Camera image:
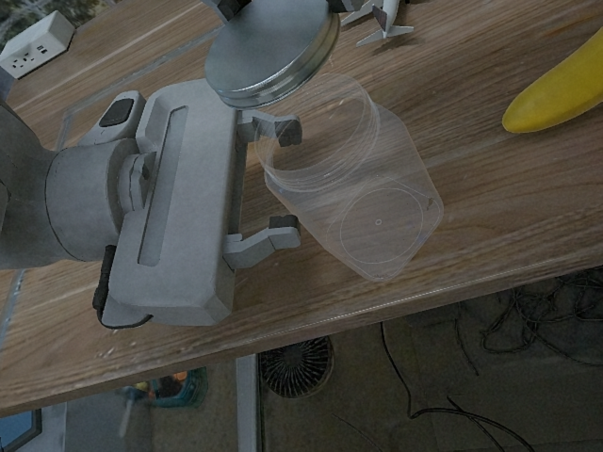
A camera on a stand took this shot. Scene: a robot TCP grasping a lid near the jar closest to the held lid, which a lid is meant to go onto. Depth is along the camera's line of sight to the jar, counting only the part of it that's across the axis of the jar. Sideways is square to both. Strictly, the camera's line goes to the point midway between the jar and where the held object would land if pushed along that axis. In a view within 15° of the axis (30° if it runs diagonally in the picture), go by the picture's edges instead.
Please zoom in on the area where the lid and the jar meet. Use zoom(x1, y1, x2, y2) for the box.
zoom(160, 0, 470, 310)
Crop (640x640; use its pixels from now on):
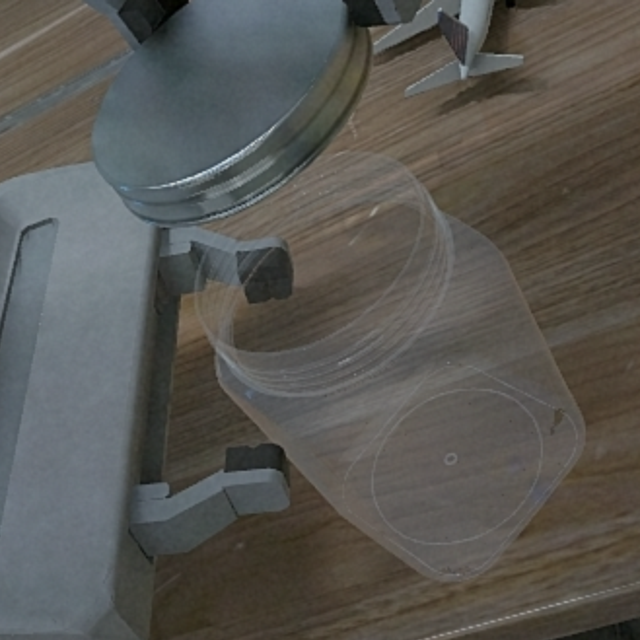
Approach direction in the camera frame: [0.46, 0.49, 0.74]
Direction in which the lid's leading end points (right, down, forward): [0.48, 0.48, 0.73]
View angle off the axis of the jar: 51 degrees
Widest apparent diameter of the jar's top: 262 px
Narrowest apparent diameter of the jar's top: 166 px
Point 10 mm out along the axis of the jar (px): [288, 226]
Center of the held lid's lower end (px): [239, 111]
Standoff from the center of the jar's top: 34 mm
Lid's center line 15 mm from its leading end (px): [210, 71]

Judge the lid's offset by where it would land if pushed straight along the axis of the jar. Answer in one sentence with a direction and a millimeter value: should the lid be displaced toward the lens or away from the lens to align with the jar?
It should be displaced 24 mm toward the lens.

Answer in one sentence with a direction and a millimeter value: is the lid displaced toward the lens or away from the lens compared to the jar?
It is displaced 24 mm away from the lens.
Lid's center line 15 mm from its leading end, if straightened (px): [212, 70]
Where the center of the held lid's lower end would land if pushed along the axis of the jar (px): [294, 194]

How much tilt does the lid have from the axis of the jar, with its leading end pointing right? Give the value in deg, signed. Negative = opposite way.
1
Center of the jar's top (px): [303, 248]
